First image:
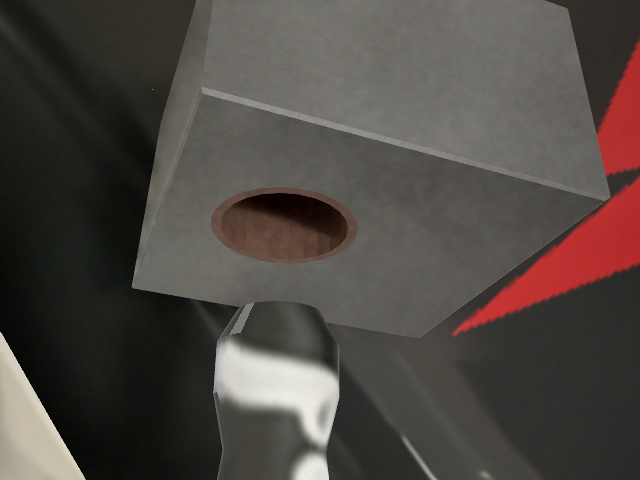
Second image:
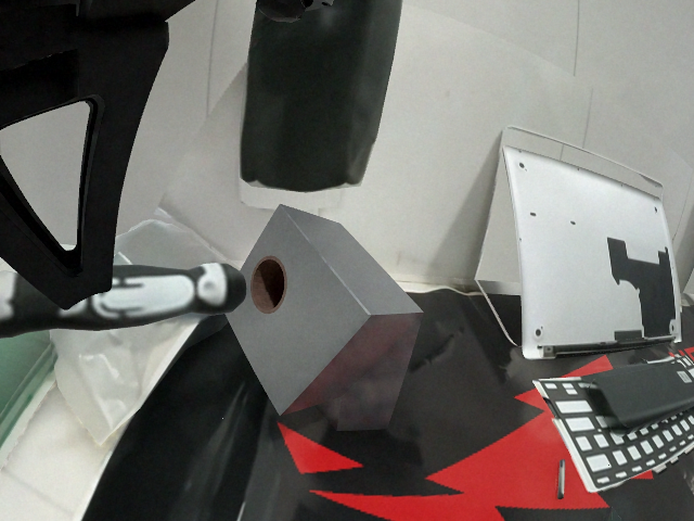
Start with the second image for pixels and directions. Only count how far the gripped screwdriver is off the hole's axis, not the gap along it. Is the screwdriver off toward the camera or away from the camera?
away from the camera
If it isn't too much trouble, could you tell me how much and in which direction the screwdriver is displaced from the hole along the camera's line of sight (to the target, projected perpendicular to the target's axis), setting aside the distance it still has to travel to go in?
1.0 mm away from the camera
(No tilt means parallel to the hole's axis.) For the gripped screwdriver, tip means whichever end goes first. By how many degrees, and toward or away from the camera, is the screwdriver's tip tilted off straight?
2 degrees, toward the camera.
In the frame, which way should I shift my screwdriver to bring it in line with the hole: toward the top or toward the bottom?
top
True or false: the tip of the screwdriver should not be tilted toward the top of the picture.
True
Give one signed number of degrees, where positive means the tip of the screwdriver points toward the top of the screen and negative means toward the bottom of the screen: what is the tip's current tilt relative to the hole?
8
